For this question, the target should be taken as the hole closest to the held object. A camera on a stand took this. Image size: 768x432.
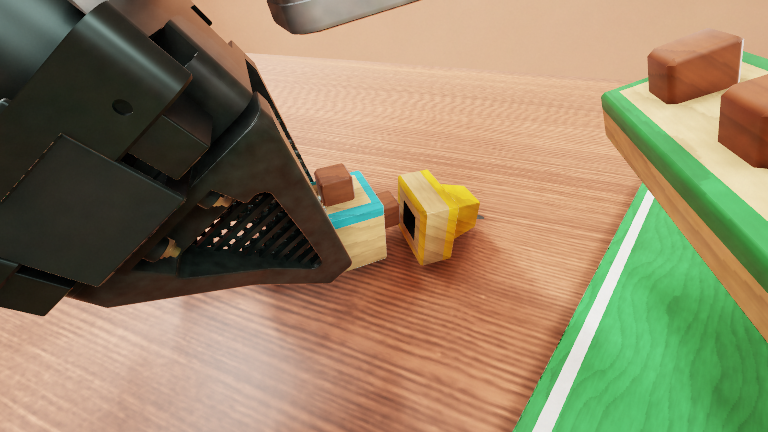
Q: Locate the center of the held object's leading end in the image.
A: x=395, y=206
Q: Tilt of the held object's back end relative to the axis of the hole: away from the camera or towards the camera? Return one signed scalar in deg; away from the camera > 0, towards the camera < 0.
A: -2
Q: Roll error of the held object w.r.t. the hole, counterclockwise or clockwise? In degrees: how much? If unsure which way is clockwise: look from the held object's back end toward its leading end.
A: counterclockwise, 1°
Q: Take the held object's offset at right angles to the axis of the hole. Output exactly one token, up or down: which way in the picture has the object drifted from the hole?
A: up
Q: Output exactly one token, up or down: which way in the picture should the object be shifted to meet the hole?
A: down
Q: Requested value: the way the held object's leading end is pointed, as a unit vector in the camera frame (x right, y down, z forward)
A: [0.93, -0.28, 0.26]
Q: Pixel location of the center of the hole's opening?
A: x=408, y=220
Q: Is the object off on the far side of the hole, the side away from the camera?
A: Yes
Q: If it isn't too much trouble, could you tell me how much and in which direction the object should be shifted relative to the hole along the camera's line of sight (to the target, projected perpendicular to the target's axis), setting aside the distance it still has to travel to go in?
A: 7 mm toward the camera
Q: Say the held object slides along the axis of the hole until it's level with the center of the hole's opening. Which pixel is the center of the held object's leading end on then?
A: x=401, y=205
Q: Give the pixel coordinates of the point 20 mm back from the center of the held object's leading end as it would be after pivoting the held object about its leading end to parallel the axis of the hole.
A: x=355, y=215
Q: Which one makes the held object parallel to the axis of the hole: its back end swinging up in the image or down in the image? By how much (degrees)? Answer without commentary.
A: up, 4°
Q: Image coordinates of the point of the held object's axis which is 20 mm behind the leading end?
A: x=355, y=218
